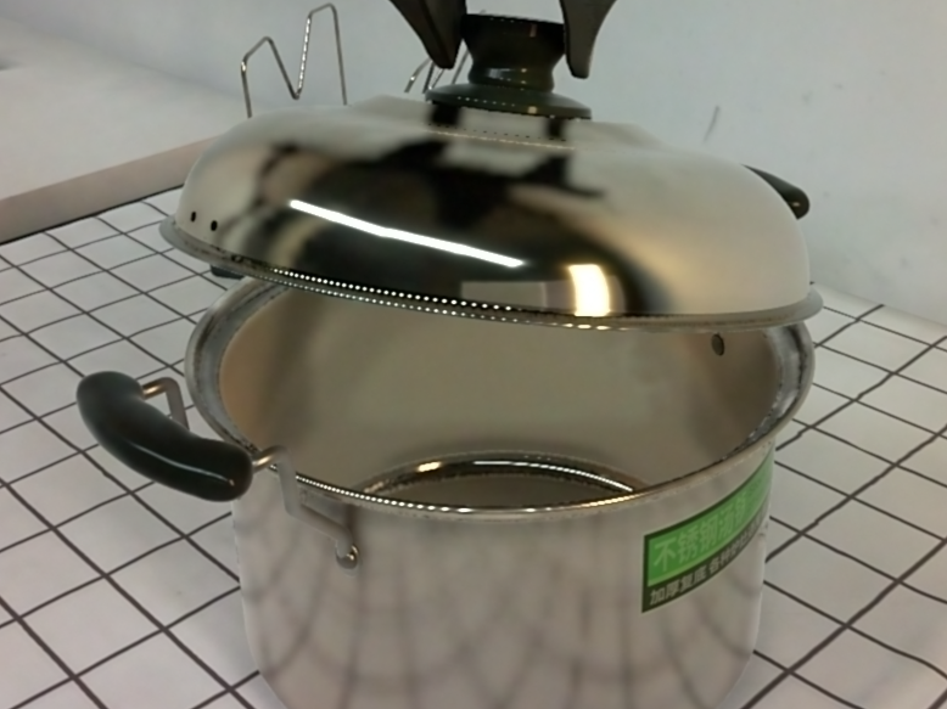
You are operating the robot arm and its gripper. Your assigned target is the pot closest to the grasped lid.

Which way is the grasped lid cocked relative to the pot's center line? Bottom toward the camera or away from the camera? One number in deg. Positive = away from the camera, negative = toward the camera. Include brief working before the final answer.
If it were straight, the grasped lid would be seen about 66° from end-on
It's seen about 81° from end-on
Its top leans 81 - 66 = 15° away from the camera, so its bottom points toward the camera
=> -15

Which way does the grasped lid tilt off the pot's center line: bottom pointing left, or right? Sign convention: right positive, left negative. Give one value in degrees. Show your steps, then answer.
Bottom at [491, 256]
50 mm back along its center line: [508, 106]
If it were straight, that would be at [489, 112]
The difference has a component of 19.5 px right
At about 3.11 px/mm, that's 19.5 / 3.11 = 6.3 mm
Its top leans asin(6.3 / 50) = 7° that way, so its bottom points left
=> -7

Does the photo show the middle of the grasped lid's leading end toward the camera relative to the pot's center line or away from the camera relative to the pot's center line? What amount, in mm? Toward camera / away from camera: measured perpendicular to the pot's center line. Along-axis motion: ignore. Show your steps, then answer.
Bottom at [491, 256], pot at [498, 330]
Gap along the axis ≈ 42.0 mm
Pushed straight in, it lands at [493, 366]
Its miss has a component of 36.5 px toward the camera
Scale that way ≈ 1.32 px/mm
Offset = 36.5 / 1.32 = 27.7 mm
=> 27.7 mm toward

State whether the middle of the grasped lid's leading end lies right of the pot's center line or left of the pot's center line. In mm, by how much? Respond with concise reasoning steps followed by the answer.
Bottom at [491, 256], pot at [498, 330]
Gap along the axis ≈ 42.0 mm
Pushed straight in, it lands at [493, 366]
Its miss has a component of 5.5 px left
Scale that way ≈ 2.8 px/mm
Offset = 5.5 / 2.8 = 2.0 mm
=> 2.0 mm left
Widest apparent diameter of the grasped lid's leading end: 667 px
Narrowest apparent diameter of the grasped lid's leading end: 107 px
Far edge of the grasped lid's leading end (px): [482, 214]
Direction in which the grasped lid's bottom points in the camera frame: [-0.11, 0.98, 0.18]
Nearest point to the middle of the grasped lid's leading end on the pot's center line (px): [496, 224]
